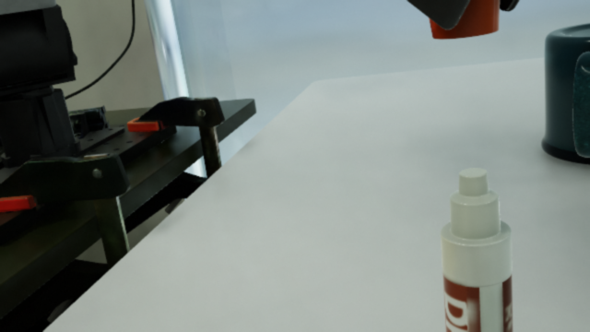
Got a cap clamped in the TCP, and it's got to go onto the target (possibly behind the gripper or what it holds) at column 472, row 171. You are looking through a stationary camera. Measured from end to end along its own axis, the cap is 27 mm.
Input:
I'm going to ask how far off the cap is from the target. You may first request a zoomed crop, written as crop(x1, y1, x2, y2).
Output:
crop(300, 0, 580, 280)
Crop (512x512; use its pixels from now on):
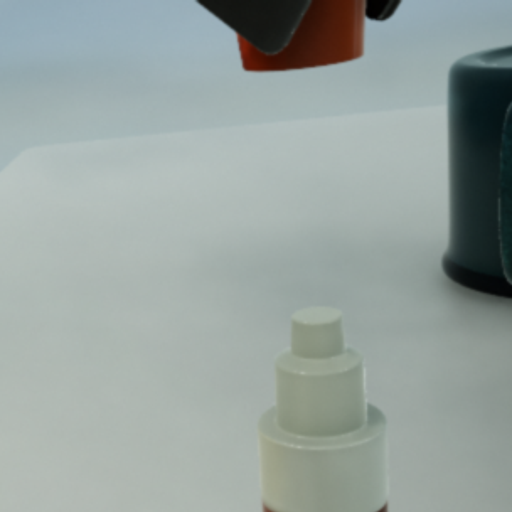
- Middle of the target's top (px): [316, 313]
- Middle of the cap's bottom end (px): [302, 62]
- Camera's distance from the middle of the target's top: 15.5 cm
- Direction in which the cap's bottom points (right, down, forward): [0.14, 0.95, 0.27]
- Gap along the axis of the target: 0.0325 m
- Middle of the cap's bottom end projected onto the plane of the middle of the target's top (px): [316, 302]
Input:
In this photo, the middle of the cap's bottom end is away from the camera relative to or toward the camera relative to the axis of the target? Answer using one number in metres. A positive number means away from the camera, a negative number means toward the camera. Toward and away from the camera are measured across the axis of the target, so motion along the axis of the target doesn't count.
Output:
0.0049
